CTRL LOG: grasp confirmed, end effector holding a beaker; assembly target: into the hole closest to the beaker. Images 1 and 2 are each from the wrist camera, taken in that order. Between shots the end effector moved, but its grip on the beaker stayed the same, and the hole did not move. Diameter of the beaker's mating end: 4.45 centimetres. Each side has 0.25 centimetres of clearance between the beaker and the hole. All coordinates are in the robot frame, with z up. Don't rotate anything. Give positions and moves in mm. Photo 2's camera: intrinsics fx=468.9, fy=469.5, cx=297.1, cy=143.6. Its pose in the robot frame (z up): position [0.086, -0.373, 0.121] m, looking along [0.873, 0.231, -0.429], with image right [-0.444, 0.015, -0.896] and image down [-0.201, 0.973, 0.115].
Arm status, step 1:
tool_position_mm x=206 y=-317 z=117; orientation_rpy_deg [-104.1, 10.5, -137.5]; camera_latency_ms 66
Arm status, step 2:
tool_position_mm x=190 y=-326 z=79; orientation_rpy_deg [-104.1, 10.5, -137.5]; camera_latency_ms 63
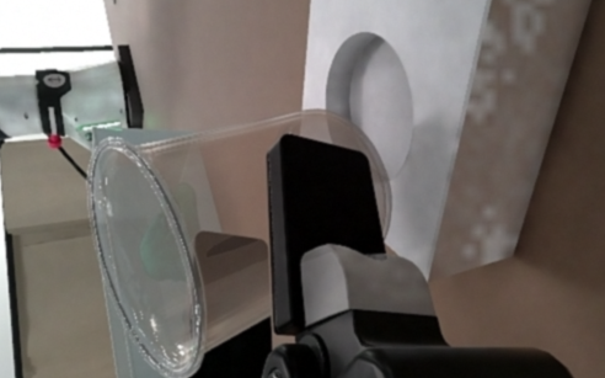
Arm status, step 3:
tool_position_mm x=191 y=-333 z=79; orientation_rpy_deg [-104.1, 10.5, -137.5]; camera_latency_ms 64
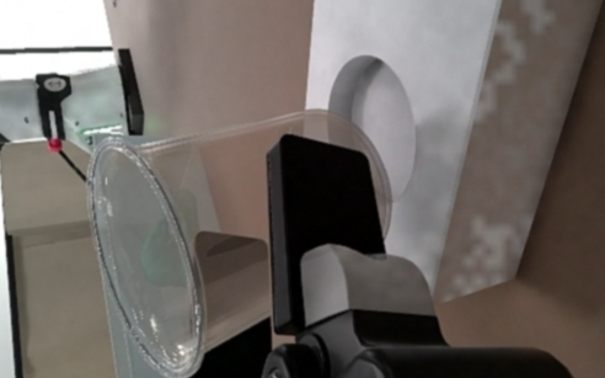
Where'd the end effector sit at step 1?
x=206 y=-317 z=117
